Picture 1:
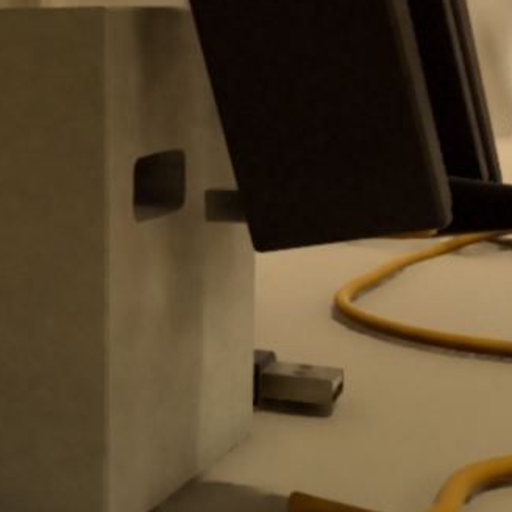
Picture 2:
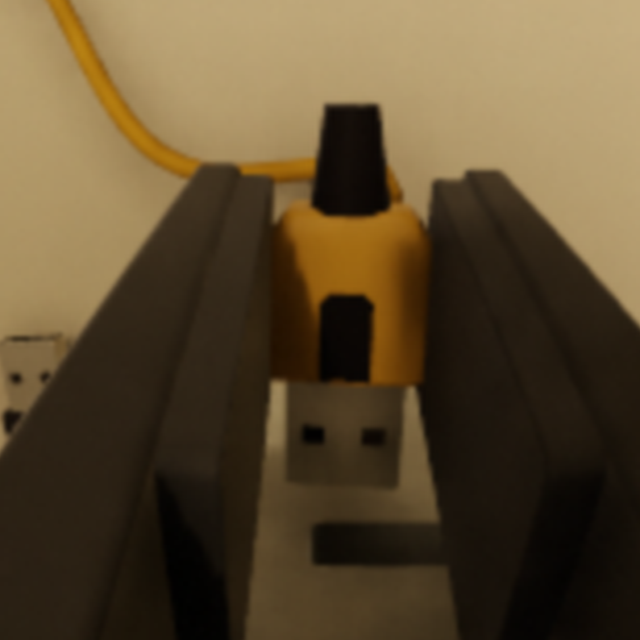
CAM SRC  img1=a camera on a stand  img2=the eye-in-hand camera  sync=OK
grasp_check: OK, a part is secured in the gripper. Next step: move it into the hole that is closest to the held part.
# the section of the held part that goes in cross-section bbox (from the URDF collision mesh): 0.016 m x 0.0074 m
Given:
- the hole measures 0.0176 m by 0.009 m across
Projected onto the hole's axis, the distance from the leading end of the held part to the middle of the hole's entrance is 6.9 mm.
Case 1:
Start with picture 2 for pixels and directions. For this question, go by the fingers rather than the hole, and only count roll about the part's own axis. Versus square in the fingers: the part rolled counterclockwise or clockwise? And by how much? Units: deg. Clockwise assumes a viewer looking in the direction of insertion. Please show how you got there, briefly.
Across its leading end, its midline runs from (286, 473) to (398, 478)
Square in the fingers, that would run from (286, 475) to (398, 476)
So it's rolled about 6° clockwise
Answer: clockwise, 6°
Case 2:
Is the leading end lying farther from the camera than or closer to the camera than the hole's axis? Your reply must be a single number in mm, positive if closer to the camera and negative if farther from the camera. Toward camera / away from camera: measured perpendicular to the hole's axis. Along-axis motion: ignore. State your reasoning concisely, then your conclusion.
Picture 2: leading end at (342, 476), hole at (390, 543)
Picture 1: leading end at (222, 202), hole at (160, 184)
Let g be the gap along the axis, d the offset away from picture 2's camera, and s the offset to the right in picture 2
s ≈ -5.3 mm
In picture 2 it looks 7.1 mm out along the axis: 0.83 g + 0.55 d + 0.02 s = 7.1
In picture 1 it looks 1.9 mm across the axis (down is positive): 0.99 d + 0.14 s = 1.9
Solving: g = 6.9 mm, d = 2.7 mm
Answer: -2.7
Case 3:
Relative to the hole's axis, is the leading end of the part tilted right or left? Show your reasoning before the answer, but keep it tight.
Leading end at (342, 476)
30 mm back along its center line: (350, 199)
If it were straight, that would be at (341, 197)
The difference has a component of 9.6 px right
At about 10.44 px/mm, that's 9.6 / 10.44 = 0.9 mm
Its tail end leans asin(0.9 / 30) = 2° that way, so its leading end points left
Answer: left
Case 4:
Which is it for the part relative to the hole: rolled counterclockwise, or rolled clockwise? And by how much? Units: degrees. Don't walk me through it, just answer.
clockwise, 2°
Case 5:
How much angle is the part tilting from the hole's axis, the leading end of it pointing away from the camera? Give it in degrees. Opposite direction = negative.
+3
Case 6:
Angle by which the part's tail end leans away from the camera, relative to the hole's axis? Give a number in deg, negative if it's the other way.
-3
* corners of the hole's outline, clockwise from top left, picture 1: (133, 158), (185, 146), (185, 208), (133, 225)
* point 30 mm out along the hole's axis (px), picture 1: (383, 198)
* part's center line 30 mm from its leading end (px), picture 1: (448, 206)
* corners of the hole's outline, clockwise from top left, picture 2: (311, 520), (467, 520), (477, 565), (304, 565)
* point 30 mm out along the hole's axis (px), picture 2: (396, 273)
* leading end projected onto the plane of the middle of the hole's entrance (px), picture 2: (342, 530)
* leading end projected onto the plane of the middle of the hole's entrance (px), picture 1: (175, 198)
